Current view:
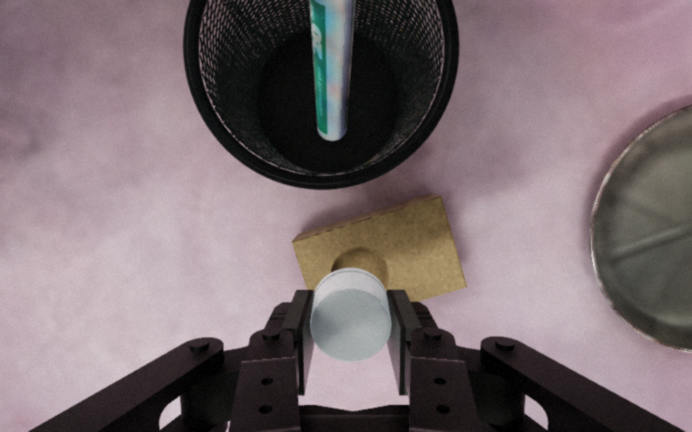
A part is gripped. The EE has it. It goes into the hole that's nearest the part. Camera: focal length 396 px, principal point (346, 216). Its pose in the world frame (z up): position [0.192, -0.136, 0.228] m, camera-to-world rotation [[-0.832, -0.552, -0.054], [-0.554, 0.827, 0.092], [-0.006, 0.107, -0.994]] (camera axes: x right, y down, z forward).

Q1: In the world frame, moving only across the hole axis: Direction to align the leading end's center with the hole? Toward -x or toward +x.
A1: -x
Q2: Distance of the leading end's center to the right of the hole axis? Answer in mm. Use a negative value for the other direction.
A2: -5
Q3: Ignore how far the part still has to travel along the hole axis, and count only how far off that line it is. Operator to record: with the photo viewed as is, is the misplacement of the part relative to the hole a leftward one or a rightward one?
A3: Leftward
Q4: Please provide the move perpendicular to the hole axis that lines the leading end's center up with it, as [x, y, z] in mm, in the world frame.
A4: [-5.1, -1.6, 0.0]
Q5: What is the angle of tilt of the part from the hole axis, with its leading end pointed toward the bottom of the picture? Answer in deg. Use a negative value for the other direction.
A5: -8
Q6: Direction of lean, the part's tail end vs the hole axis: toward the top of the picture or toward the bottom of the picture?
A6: Down
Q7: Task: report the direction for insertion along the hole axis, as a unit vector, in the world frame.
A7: [0.00, 0.00, -1.00]
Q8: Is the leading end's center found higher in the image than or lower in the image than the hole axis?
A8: Higher
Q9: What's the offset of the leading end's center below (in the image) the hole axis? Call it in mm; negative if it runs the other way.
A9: -2
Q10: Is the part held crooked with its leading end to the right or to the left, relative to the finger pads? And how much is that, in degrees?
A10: 0°
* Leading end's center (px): (350, 302)
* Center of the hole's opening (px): (359, 275)
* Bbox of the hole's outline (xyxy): [330, 246, 389, 304]
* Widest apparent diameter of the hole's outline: 59 px
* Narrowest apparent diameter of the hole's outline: 57 px
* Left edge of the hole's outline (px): (330, 275)
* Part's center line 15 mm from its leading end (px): (350, 321)
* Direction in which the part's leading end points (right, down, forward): [0.01, -0.24, 0.97]
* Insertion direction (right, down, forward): [0.01, -0.11, 0.99]
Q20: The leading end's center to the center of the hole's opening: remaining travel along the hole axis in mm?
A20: Can't tell exactly when looking along the axis: about 31 to 53 mm. A side view would help.
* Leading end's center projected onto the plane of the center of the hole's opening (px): (349, 272)
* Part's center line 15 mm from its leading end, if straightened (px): (350, 315)
